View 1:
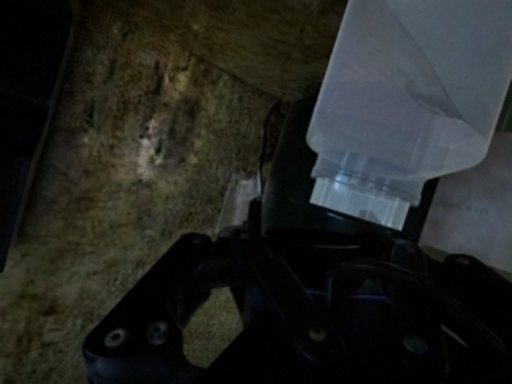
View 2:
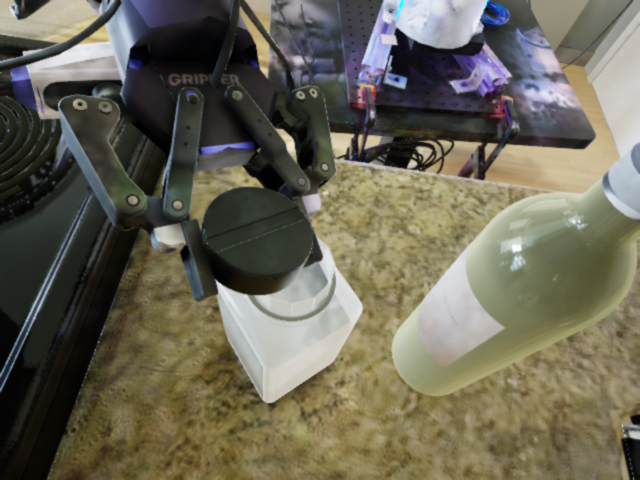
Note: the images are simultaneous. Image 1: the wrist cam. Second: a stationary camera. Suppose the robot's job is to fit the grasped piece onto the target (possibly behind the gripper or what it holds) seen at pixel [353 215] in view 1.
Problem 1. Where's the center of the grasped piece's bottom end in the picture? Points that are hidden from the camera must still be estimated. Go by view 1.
[313, 236]
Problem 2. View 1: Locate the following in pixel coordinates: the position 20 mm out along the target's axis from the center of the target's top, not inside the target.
[342, 250]
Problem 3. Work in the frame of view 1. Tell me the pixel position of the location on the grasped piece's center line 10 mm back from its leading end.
[311, 255]
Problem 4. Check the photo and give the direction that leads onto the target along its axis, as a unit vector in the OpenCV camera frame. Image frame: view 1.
[0.30, -0.95, -0.03]
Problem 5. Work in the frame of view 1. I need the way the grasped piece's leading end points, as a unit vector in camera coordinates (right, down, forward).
[0.06, -1.00, -0.02]
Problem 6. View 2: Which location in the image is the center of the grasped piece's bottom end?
[252, 249]
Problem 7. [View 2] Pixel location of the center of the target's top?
[292, 264]
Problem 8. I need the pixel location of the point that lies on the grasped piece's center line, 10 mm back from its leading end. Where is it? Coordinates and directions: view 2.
[256, 238]
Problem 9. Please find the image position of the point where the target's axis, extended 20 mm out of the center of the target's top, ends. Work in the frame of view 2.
[294, 247]
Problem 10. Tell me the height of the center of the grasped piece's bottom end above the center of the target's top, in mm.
15.9
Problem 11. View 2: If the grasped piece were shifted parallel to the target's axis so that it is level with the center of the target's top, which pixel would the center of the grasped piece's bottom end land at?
[253, 263]
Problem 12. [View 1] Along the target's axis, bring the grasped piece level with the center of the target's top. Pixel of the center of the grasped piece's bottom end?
[322, 206]
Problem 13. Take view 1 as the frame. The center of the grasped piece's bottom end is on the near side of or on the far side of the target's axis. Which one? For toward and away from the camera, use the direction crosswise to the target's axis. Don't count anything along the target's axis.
near side
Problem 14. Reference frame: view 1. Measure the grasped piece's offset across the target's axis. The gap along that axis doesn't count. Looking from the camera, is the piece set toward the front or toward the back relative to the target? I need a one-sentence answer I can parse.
It is set toward the front.
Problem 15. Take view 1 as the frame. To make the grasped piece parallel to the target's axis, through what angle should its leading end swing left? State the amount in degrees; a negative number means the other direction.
-13
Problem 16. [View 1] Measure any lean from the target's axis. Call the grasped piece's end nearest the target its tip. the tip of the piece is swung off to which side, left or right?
left
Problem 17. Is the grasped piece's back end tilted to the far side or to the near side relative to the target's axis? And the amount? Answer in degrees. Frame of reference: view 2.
7° to the far side
